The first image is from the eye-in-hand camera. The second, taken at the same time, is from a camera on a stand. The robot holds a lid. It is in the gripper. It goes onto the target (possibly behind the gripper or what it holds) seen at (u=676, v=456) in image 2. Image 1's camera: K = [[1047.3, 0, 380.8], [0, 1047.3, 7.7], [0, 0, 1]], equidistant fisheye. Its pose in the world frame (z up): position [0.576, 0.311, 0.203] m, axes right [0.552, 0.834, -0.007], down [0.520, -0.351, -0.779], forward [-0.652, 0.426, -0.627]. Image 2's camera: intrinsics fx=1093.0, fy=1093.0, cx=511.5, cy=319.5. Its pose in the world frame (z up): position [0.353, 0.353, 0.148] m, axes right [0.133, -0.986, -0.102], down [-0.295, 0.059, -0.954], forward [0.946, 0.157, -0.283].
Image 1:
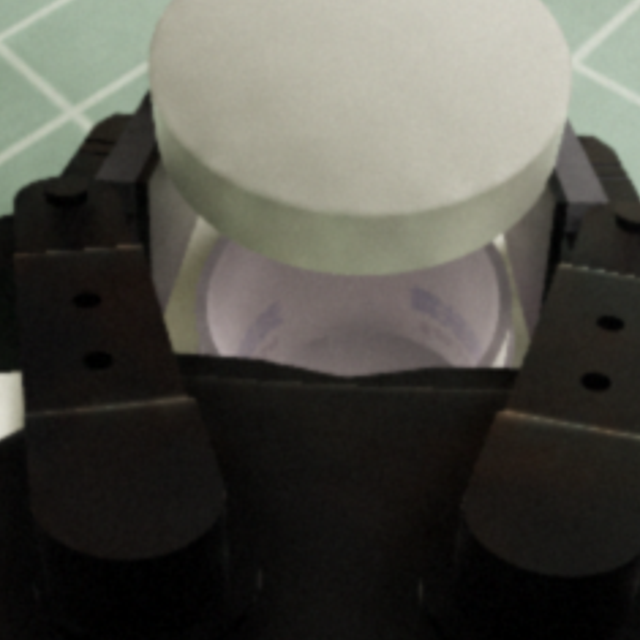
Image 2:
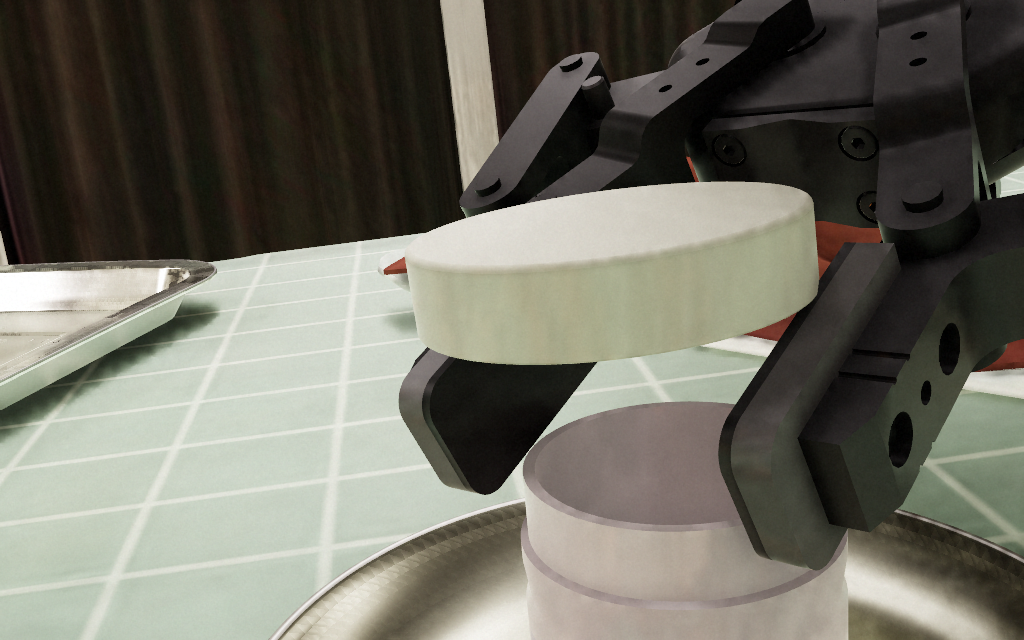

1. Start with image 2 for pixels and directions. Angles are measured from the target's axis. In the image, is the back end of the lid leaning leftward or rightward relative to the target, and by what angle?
Leftward, 3°
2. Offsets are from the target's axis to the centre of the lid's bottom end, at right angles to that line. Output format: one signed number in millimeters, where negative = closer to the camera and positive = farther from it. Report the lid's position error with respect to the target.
-7.7
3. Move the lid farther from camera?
Yes
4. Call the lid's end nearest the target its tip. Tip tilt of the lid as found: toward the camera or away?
As found, the tip is tilted 2° toward the camera.
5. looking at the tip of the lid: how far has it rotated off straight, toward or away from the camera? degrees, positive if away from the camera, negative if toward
-2°
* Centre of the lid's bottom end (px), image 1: [358, 112]
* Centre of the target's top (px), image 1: [352, 293]
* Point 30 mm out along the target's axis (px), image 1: [346, 149]
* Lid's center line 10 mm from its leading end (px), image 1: [361, 55]
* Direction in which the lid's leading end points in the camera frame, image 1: [-0.05, 0.77, 0.63]
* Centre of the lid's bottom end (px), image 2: [614, 303]
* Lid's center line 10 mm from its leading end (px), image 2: [605, 229]
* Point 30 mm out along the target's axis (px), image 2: [663, 256]
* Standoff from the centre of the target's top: 26.0 mm
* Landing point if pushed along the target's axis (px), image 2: [628, 481]
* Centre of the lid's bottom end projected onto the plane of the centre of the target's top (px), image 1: [362, 237]
